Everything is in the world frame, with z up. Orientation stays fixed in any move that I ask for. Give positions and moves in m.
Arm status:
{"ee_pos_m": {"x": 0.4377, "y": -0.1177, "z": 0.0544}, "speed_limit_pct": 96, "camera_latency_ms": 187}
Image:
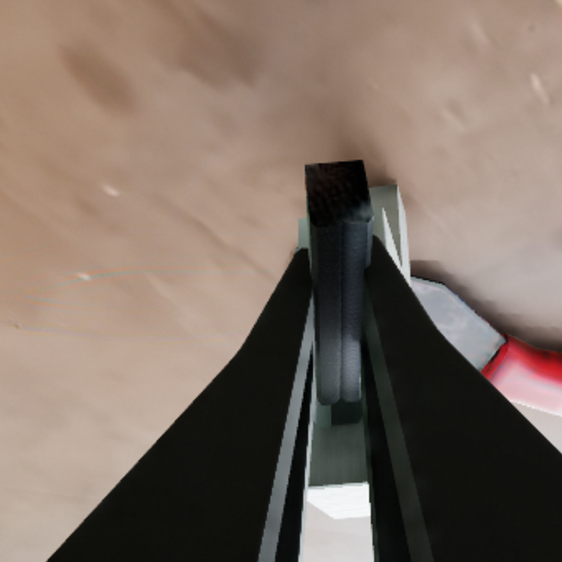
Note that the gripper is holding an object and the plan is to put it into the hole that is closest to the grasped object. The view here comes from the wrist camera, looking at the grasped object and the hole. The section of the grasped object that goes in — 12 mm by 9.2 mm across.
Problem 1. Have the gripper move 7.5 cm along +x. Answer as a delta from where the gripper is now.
{"x": 0.0750, "y": 0.0000, "z": 0.0000}
